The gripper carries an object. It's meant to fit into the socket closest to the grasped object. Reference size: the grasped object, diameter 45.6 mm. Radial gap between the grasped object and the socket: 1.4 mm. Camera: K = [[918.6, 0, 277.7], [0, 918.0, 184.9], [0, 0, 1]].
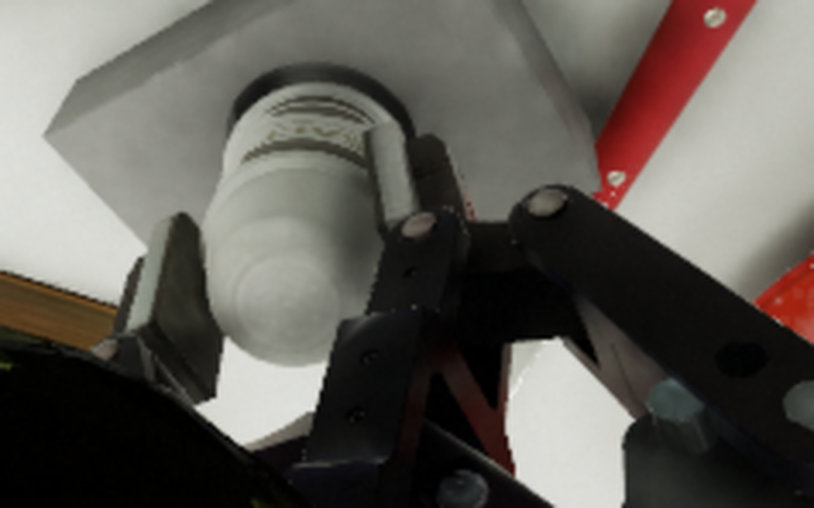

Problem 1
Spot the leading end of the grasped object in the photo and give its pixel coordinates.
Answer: [317, 173]

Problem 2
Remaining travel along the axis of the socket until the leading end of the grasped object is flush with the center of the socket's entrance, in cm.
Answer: 1.1 cm

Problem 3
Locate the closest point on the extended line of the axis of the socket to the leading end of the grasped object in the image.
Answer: [314, 171]

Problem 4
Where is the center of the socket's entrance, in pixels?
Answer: [320, 145]

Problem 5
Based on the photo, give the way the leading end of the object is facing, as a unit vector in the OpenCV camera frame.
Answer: [0.11, -0.33, 0.94]

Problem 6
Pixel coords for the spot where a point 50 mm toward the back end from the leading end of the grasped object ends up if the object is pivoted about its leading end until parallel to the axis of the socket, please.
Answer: [286, 327]

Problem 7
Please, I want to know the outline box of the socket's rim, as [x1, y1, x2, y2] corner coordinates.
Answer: [226, 62, 417, 218]

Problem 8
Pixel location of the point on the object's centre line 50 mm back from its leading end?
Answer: [298, 256]

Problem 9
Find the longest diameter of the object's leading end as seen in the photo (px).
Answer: 188 px

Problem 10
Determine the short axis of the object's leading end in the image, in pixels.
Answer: 177 px

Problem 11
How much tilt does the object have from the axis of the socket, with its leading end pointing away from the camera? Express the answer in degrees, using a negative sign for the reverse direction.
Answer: +20.0

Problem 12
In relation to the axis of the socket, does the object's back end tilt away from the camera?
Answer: No

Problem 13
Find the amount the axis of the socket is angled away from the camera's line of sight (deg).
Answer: 37.1°

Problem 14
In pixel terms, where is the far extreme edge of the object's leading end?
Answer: [299, 258]
